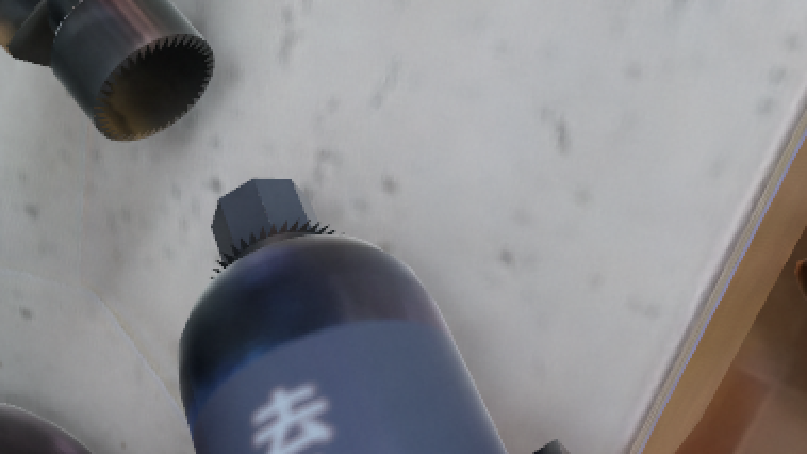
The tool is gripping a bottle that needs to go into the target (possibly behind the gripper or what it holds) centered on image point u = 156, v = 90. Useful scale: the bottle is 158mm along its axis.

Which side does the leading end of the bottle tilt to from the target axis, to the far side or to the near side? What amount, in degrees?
21° to the far side
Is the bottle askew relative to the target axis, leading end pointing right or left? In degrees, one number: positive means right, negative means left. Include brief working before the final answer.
Leading end at (260, 213)
50 mm back along its center line: (335, 414)
If it were straight, that would be at (415, 398)
The difference has a component of 68.6 px left
At about 5.36 px/mm, that's 68.6 / 5.36 = 12.8 mm
Its rear end leans asin(12.8 / 50) = 15° that way, so its leading end points right
=> +15
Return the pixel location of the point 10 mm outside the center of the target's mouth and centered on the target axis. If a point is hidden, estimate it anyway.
(184, 124)
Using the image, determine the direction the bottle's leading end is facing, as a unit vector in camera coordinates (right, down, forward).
[-0.36, -0.79, 0.50]
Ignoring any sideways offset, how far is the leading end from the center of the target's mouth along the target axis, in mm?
36.2 mm
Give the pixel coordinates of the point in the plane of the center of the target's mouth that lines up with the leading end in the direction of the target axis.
(157, 89)
